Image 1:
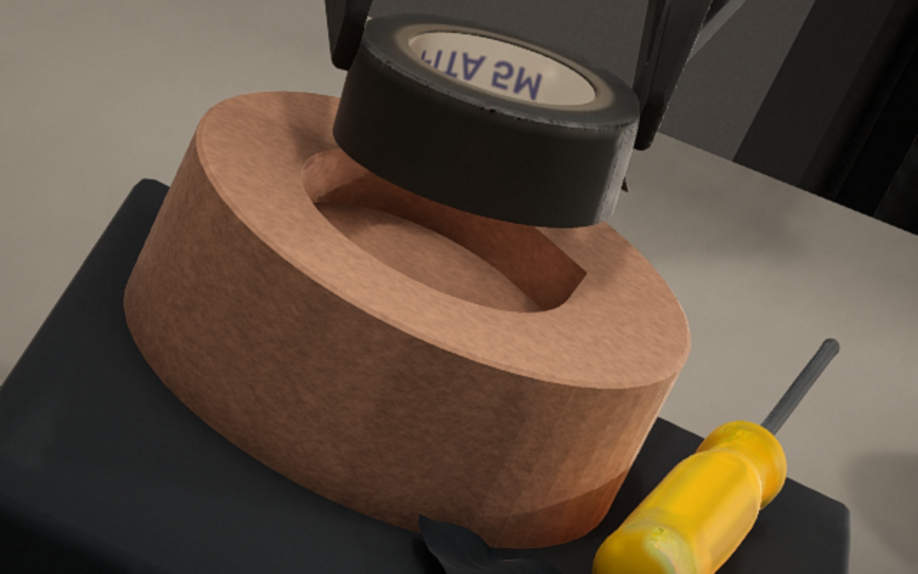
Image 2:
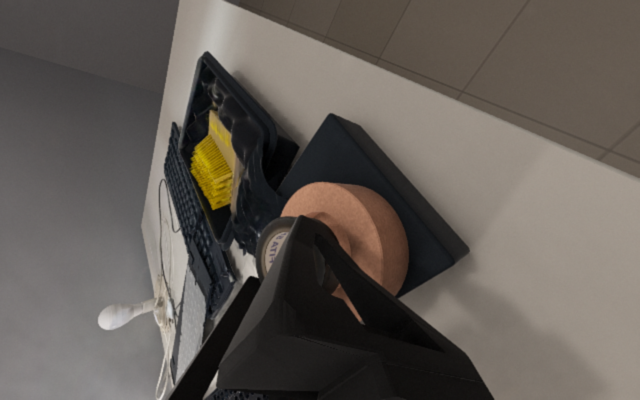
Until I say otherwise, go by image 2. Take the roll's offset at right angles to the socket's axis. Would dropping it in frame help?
No
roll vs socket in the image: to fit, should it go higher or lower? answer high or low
high
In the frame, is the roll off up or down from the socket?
down
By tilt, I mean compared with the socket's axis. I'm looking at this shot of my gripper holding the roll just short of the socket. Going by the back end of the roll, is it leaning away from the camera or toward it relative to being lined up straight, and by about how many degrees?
Toward the camera, 9.6°
